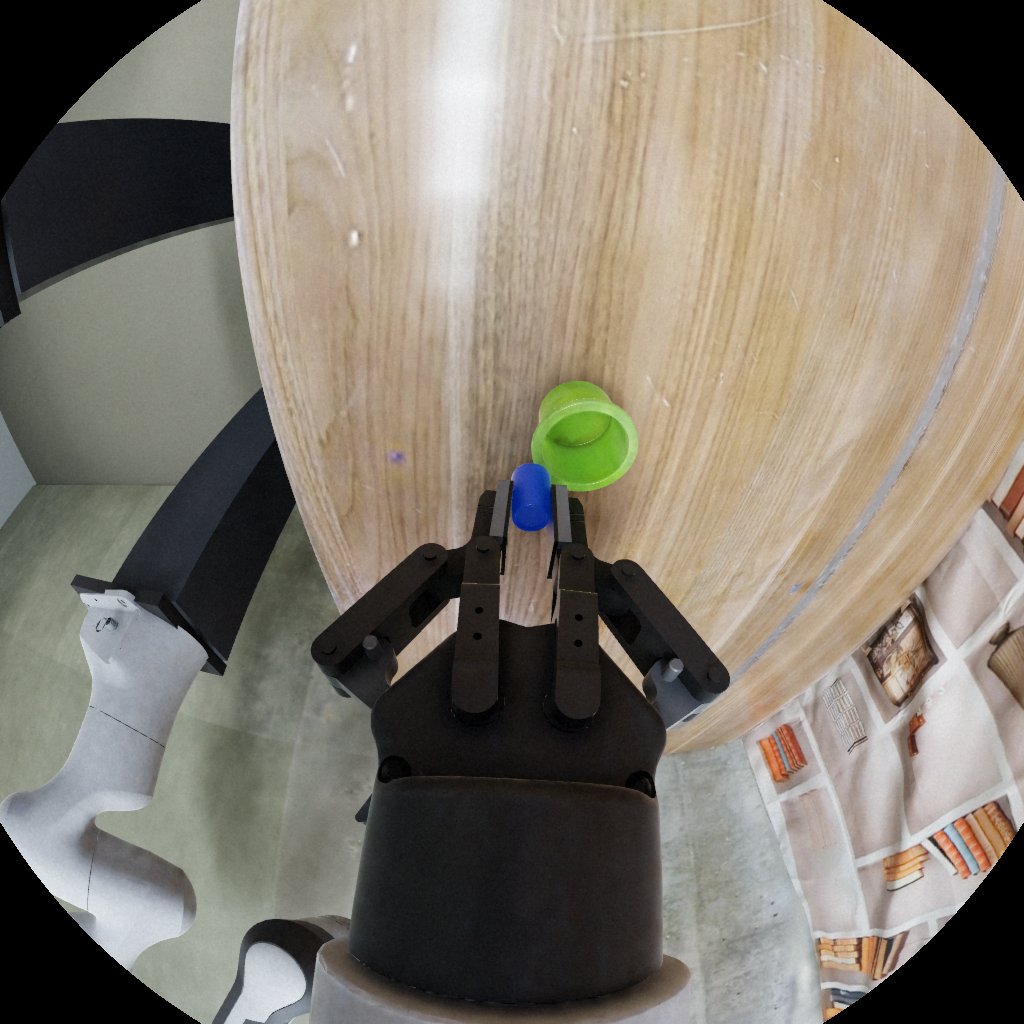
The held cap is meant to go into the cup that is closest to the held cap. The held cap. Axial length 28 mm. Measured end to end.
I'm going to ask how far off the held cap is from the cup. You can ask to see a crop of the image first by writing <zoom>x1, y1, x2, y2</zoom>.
<zoom>410, 270, 730, 590</zoom>
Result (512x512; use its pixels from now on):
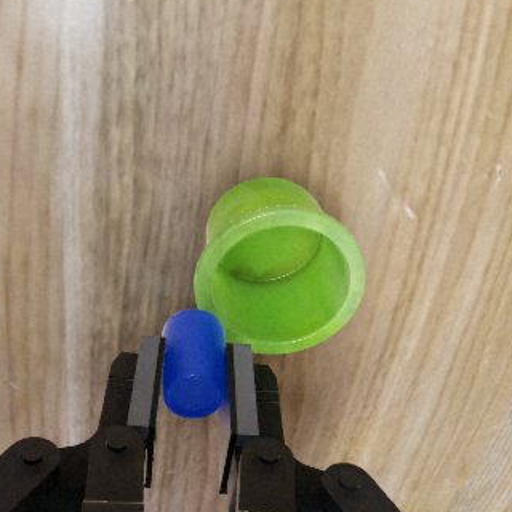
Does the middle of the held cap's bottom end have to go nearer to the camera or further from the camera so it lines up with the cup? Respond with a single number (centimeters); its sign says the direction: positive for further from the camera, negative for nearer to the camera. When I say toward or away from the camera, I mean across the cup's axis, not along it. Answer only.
-0.61
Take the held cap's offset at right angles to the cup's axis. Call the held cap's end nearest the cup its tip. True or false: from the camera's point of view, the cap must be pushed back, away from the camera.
False
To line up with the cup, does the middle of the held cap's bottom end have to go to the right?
Yes
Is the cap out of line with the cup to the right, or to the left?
left
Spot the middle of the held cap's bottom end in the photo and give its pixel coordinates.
[193, 334]
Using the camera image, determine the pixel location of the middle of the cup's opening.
[281, 288]
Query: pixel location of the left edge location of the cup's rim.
[212, 300]
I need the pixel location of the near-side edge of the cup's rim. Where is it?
[273, 227]
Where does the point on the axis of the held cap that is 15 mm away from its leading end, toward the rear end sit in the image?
[193, 366]
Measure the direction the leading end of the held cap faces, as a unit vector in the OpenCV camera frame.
[0.04, -0.66, 0.75]
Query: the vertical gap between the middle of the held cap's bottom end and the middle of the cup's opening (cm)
0.66
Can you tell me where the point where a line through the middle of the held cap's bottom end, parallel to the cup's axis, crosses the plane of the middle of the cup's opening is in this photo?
[192, 320]
